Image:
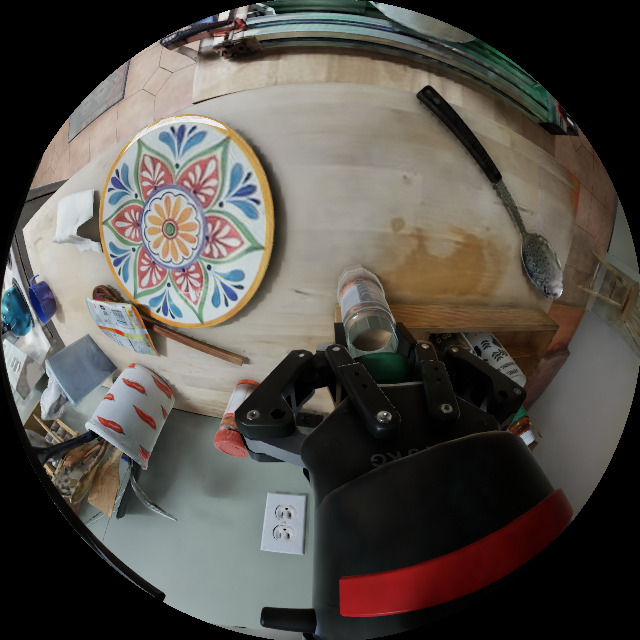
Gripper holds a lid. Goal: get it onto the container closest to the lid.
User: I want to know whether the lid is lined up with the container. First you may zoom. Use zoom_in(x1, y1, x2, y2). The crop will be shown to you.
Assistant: zoom_in(310, 300, 430, 420)
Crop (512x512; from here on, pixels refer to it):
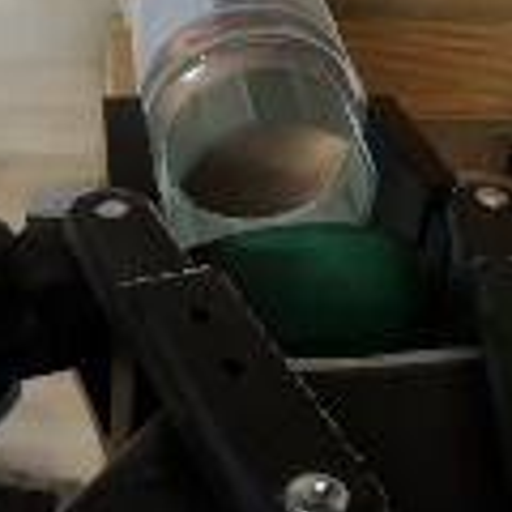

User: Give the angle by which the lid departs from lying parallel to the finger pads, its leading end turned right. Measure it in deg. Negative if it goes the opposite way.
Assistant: 1

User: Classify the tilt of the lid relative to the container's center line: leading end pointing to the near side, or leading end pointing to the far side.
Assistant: Near side

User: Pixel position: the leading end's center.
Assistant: (288,274)

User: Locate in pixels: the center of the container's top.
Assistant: (273,203)

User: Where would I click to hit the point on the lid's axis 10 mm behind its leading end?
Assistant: (293,339)

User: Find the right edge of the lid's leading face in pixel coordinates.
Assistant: (422,257)

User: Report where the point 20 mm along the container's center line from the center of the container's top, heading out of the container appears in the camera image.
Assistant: (293,292)

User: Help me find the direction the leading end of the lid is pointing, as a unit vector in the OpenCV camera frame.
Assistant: [0.03, -0.86, 0.52]

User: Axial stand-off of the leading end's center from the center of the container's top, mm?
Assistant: 16.1 mm
